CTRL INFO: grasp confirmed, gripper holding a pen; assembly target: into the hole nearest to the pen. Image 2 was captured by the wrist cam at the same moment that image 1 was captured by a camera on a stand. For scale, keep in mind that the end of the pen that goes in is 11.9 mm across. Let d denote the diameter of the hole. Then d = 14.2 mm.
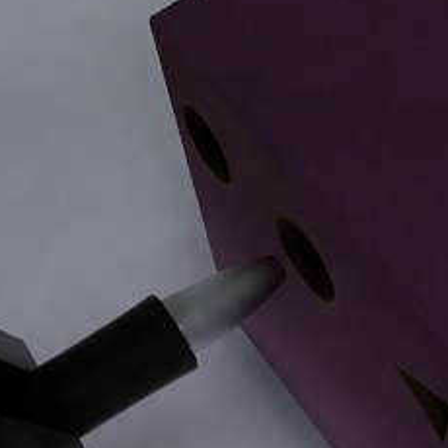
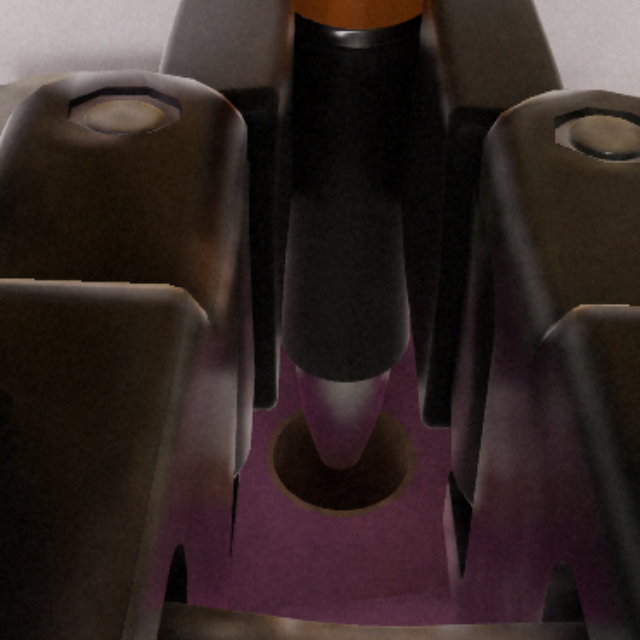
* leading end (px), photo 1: [280, 265]
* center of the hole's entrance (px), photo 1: [304, 259]
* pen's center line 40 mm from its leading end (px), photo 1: [30, 420]
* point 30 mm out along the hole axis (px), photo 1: [124, 371]
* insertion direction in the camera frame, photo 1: [0.85, -0.53, 0.03]
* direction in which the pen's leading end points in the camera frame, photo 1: [0.85, -0.52, 0.04]
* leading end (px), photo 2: [339, 456]
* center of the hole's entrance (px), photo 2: [341, 456]
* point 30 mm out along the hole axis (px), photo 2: [349, 236]
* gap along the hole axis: 0.43 cm
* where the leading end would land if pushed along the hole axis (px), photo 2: [338, 484]
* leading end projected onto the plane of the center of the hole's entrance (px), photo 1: [306, 249]
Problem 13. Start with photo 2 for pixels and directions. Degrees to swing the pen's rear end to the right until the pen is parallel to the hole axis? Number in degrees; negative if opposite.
0
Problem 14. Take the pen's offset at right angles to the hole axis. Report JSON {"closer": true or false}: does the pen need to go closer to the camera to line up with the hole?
{"closer": false}
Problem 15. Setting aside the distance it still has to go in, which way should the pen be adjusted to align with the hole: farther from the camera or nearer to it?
Farther
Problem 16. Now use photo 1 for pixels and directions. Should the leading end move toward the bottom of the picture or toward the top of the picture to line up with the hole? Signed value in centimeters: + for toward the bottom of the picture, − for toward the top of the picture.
0.10
